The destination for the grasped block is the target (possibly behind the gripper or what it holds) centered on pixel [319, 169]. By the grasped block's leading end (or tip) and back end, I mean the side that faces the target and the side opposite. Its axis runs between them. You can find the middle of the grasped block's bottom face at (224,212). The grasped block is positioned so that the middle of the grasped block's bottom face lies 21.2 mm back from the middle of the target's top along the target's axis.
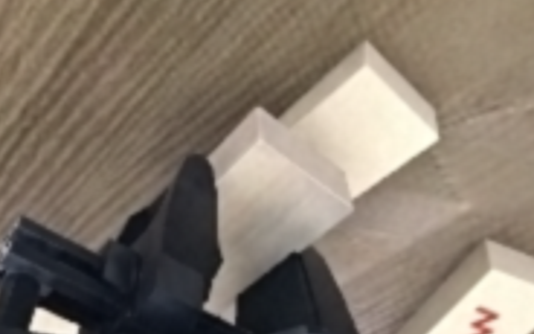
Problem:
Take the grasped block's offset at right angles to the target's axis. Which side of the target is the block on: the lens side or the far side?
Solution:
the far side
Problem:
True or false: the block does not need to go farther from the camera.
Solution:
True
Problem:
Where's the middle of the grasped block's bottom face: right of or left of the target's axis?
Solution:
left
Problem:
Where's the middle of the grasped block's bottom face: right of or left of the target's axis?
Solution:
left
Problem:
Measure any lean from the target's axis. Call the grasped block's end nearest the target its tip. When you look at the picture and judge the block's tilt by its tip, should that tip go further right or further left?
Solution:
The tip should go further right.
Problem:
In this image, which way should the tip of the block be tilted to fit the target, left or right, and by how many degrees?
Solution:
Right, 9 degrees
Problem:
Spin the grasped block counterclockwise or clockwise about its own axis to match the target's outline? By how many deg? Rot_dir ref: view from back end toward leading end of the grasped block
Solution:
0°
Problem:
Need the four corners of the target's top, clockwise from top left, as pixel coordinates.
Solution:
(212,195), (365,63), (442,139), (283,249)
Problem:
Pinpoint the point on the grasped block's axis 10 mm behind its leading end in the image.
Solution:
(224,238)
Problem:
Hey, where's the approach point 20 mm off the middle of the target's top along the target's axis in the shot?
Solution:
(315,214)
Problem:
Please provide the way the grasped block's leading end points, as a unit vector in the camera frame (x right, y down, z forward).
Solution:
[-0.01, -0.70, 0.71]
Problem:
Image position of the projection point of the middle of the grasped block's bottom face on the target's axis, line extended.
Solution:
(315,217)
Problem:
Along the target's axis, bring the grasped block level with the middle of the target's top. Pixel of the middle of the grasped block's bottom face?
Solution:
(236,166)
